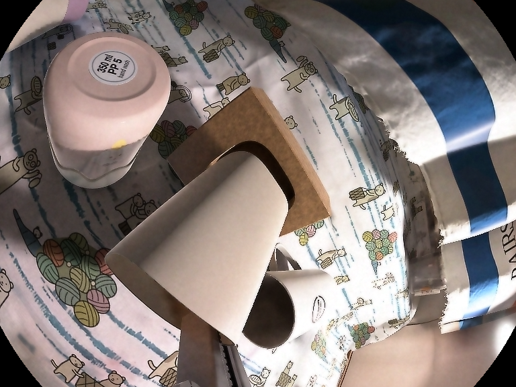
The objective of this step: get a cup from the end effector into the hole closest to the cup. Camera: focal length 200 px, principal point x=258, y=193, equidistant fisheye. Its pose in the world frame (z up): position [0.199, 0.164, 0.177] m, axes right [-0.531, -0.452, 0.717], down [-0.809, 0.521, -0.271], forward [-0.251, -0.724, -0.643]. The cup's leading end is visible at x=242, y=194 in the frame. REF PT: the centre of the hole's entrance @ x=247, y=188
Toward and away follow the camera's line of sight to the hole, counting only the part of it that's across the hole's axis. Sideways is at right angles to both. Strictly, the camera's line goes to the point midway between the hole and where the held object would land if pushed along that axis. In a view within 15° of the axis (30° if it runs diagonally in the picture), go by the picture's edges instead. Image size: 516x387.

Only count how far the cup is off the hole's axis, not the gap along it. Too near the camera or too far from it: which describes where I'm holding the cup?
Too far from it.

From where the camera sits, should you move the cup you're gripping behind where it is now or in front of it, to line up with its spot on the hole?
In front

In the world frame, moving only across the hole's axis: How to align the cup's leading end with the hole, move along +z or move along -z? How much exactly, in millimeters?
+z, 3.4 mm

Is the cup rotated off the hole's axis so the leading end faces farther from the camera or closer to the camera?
closer

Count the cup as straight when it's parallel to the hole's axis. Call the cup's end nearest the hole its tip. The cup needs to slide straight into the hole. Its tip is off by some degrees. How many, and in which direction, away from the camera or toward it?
8 degrees, toward the camera.

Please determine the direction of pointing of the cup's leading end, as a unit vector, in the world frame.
[0.04, -0.99, -0.12]

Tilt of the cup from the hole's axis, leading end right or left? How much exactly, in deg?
right, 1°

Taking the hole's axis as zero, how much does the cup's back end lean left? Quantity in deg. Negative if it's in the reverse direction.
1

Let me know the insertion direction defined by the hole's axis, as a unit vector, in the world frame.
[0.00, -0.97, -0.25]

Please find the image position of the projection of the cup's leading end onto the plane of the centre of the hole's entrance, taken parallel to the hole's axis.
x=244, y=191

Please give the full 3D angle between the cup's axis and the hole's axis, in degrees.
8°
